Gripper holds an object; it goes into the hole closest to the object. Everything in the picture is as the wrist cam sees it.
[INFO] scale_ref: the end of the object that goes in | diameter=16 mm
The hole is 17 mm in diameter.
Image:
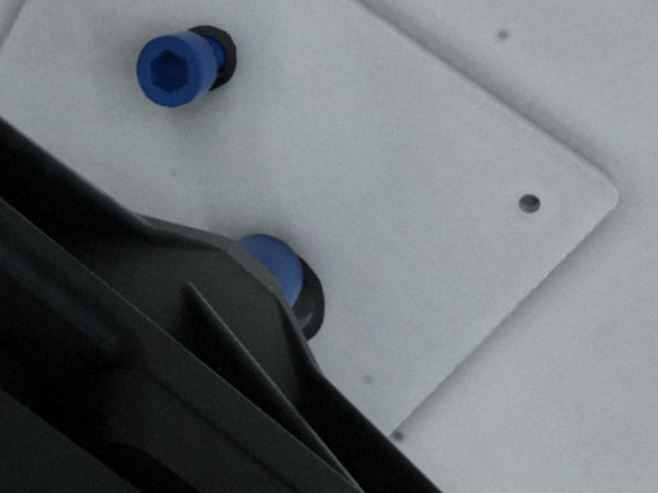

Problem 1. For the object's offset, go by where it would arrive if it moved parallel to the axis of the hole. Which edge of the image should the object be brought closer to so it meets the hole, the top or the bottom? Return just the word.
bottom
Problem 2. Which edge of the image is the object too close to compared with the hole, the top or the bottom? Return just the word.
top
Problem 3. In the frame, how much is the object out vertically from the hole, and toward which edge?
5.8 mm, toward the top edge
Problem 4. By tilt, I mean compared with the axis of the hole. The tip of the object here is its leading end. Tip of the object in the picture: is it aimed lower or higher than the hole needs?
lower
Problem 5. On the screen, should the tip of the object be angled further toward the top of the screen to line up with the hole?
Yes
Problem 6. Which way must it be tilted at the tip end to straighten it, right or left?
right
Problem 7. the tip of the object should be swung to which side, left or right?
right
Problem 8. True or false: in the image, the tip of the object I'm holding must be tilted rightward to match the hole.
True
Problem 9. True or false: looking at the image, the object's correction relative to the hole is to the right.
True
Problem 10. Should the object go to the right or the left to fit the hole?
It should go to the right.
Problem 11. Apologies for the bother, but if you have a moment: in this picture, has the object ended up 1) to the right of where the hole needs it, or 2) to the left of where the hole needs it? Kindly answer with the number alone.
2
